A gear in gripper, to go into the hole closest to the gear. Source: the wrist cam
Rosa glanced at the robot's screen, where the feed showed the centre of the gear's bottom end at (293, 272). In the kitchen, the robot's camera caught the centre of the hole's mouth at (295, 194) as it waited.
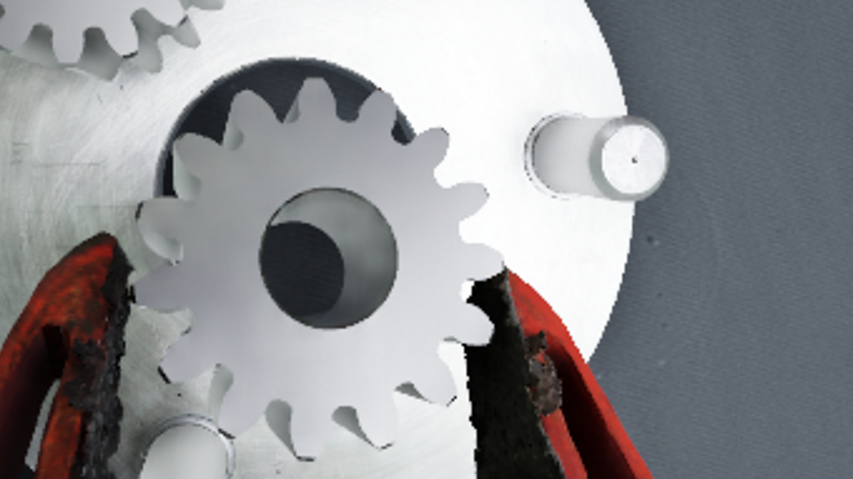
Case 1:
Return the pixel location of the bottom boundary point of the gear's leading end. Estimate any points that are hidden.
(301, 426)
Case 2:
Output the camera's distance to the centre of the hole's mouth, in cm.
12.9 cm
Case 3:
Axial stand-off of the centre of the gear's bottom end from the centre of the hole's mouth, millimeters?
Hard to tell when looking along the axis: probably 24 to 38 mm. A side view would settle it.
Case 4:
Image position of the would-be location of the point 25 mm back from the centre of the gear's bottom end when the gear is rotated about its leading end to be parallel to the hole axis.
(304, 317)
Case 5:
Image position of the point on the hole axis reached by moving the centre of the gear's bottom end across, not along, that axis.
(305, 210)
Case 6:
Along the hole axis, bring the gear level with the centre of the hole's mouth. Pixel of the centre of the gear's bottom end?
(286, 242)
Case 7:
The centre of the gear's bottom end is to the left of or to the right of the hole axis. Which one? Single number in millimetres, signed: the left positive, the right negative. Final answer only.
1.7
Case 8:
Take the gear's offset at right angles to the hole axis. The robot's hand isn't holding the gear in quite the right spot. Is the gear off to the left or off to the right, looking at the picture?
It's off to the left.
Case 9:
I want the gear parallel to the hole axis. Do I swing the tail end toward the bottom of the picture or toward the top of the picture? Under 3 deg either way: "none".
down
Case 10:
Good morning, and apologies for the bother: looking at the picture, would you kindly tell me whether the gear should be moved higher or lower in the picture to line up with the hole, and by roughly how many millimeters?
Higher, by 9.0 mm
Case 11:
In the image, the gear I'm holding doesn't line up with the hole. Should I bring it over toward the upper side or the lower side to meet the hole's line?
upper
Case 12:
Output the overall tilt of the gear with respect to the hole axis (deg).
16 deg
